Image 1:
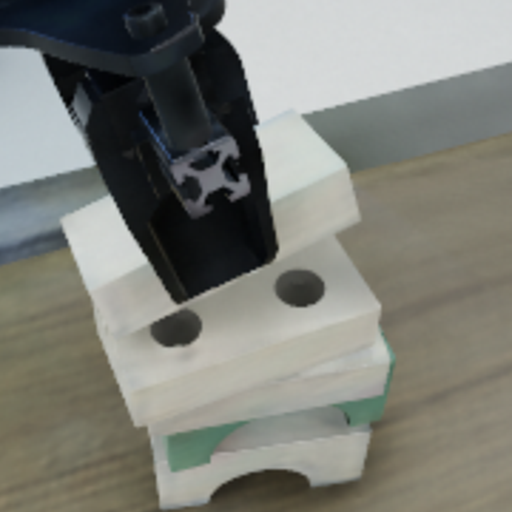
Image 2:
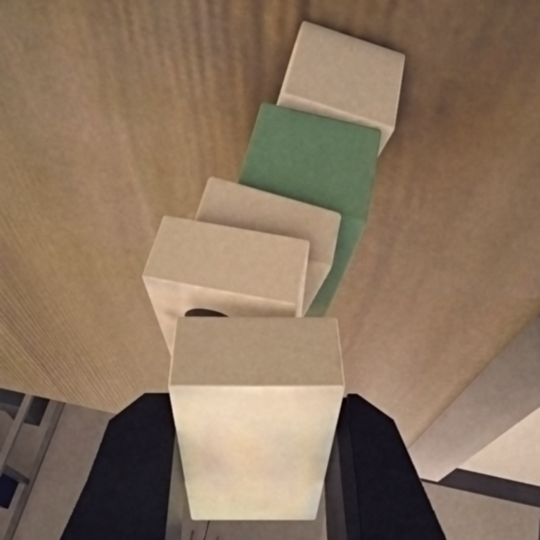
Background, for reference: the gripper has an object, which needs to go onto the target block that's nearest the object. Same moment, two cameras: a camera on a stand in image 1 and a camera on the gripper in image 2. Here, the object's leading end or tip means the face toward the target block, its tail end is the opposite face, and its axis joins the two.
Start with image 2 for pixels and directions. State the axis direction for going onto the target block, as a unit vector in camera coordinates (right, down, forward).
[0.21, -0.84, 0.49]

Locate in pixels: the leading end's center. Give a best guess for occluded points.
(254, 399)

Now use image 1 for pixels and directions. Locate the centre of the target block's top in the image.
(234, 299)

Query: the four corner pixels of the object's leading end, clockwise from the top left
(84, 267), (307, 159), (364, 220), (115, 342)

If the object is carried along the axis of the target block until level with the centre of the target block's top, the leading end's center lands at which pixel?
(218, 273)

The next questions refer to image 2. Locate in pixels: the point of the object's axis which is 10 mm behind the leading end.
(254, 442)

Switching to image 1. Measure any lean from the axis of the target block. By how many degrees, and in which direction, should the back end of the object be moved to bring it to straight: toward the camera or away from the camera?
7°, toward the camera

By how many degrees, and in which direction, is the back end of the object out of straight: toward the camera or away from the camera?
7°, away from the camera

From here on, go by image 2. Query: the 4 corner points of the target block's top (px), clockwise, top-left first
(139, 275), (297, 305), (288, 407), (179, 385)

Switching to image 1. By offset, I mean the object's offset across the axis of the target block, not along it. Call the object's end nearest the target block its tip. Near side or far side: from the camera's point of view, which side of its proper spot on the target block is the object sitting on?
Far side

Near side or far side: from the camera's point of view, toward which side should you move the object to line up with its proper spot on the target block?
Near side

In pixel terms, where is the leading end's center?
(217, 245)

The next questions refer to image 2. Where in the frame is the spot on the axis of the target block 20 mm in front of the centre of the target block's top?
(203, 439)

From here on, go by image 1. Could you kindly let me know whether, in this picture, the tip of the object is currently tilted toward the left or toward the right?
The tip is tilted toward the right.

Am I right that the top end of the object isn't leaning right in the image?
Yes

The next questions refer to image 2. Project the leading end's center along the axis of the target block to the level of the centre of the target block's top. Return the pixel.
(264, 359)

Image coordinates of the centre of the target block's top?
(226, 353)

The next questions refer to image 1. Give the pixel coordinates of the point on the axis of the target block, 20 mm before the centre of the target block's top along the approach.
(235, 237)

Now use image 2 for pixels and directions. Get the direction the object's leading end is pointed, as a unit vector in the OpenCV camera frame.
[-0.02, -0.73, 0.68]

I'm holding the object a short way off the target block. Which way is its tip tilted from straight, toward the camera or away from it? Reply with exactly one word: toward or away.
away

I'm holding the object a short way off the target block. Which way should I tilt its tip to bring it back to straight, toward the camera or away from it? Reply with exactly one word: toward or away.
toward

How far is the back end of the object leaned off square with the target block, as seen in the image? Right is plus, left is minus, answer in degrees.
11°
